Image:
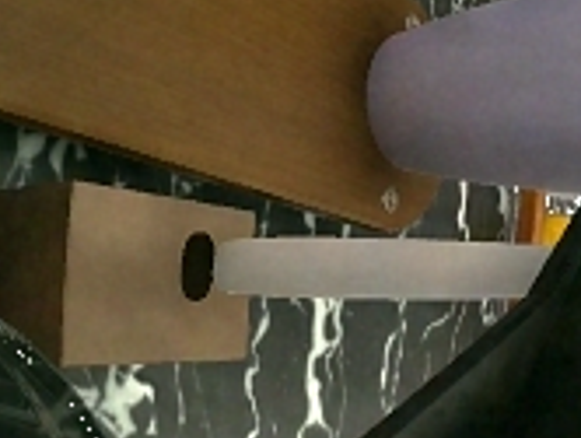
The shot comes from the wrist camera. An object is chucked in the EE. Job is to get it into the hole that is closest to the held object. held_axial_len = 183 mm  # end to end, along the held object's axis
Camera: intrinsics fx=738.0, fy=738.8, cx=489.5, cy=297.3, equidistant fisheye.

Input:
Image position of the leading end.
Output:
[217, 266]

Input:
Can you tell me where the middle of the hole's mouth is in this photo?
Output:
[197, 266]

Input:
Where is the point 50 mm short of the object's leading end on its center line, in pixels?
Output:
[341, 267]

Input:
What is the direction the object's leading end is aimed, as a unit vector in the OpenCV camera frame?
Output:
[-0.80, -0.04, 0.60]

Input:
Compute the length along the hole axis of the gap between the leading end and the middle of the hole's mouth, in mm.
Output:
0 mm

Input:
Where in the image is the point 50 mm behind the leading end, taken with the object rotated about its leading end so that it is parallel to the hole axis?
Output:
[371, 272]

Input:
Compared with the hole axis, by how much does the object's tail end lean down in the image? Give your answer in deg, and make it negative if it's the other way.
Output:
-1

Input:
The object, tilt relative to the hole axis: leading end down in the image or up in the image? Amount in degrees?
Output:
down, 1 degree

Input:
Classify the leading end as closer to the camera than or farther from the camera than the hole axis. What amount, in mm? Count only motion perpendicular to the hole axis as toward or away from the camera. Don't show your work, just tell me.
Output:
farther, 7 mm

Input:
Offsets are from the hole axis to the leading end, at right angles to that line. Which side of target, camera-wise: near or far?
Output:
Far.

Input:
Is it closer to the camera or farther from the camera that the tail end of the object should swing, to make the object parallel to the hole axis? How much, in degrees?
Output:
farther, 12 degrees
